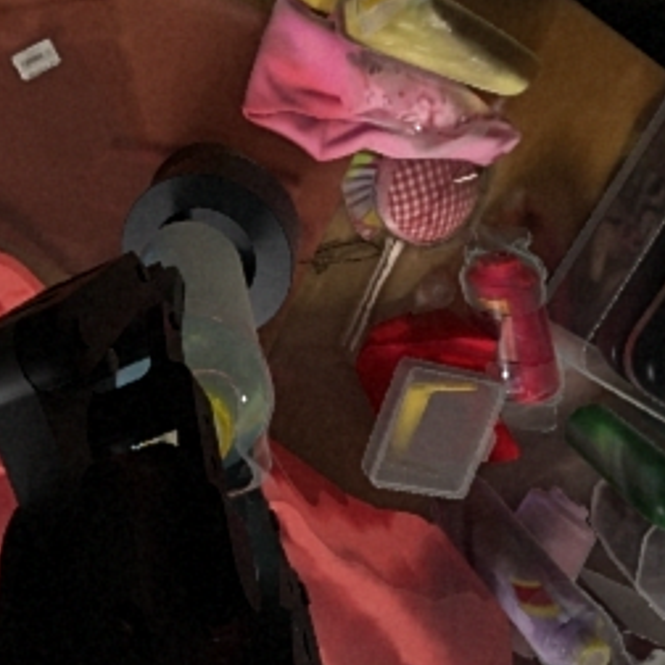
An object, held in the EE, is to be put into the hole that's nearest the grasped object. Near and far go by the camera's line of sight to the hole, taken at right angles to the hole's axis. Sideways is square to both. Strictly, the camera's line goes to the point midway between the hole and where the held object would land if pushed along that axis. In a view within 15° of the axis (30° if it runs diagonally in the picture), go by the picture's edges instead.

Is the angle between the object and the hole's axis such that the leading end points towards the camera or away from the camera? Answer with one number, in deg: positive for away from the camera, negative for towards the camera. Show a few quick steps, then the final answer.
Leading end at (188, 270)
50 mm back along its center line: (187, 316)
If it were straight, that would be at (152, 325)
The difference has a component of 23.7 px towards the camera
At about 2.02 px/mm, that's 23.7 / 2.02 = 11.7 mm
Its tail end leans asin(11.7 / 50) = 14° that way, so its leading end points away from the camera
Answer: 14
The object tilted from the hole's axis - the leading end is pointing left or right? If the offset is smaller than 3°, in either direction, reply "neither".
Left
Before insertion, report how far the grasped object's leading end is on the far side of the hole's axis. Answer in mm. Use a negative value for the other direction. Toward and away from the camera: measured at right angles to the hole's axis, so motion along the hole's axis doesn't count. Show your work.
Leading end at (188, 270), hole at (202, 259)
Gap along the axis ≈ 20.0 mm
Pushed straight in, it lands at (198, 252)
Its miss has a component of 2.9 px towards the camera
Scale that way ≈ 1.63 px/mm
Offset = 2.9 / 1.63 = 1.8 mm
Answer: -1.8
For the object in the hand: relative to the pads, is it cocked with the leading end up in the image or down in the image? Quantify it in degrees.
Down, 1°
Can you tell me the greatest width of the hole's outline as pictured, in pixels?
109 px
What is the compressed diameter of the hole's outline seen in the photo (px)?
94 px
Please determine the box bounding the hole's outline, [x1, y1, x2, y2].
[152, 208, 256, 307]
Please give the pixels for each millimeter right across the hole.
1.9
